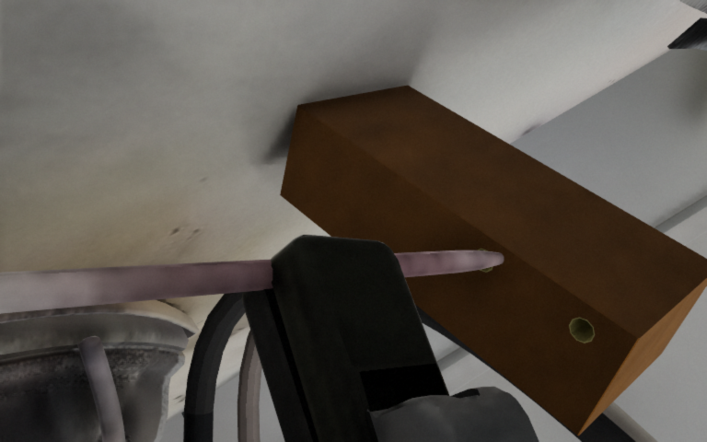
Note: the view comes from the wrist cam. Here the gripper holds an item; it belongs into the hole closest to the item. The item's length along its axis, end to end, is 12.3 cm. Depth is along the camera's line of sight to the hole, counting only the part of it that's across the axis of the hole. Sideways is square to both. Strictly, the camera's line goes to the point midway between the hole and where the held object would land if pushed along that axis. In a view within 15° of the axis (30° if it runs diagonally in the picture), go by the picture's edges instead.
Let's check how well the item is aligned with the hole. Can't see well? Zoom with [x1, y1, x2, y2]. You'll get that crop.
[420, 210, 570, 360]
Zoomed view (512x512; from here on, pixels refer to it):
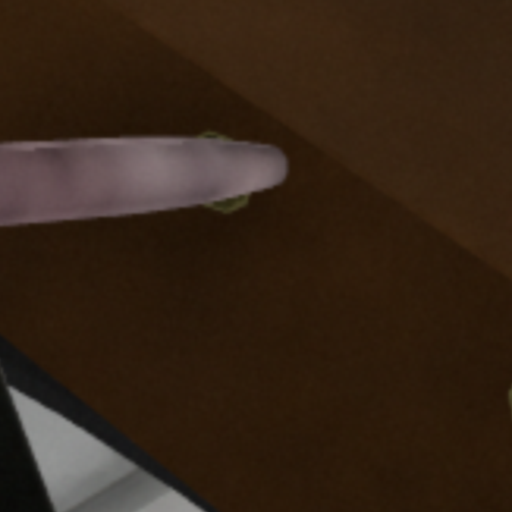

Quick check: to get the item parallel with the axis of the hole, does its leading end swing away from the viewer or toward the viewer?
Toward

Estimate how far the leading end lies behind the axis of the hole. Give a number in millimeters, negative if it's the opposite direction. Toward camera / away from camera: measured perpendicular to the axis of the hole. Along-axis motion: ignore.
-6.8

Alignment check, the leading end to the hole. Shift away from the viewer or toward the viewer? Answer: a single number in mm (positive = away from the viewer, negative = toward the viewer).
6.8

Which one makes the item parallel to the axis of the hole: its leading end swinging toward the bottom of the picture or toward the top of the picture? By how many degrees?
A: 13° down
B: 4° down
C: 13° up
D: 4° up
C

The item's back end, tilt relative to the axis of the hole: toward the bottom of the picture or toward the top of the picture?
Up

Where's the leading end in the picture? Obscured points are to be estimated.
[269, 166]

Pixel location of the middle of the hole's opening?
[217, 172]

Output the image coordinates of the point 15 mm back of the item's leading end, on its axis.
[126, 175]

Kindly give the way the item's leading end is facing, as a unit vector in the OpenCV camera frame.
[0.70, 0.00, 0.71]

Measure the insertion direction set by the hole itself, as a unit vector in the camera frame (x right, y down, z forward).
[0.70, -0.25, 0.67]

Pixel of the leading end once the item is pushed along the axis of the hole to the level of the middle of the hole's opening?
[301, 149]

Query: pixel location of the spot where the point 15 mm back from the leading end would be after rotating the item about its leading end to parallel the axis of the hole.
[125, 241]

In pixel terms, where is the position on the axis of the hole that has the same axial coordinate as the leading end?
[185, 188]
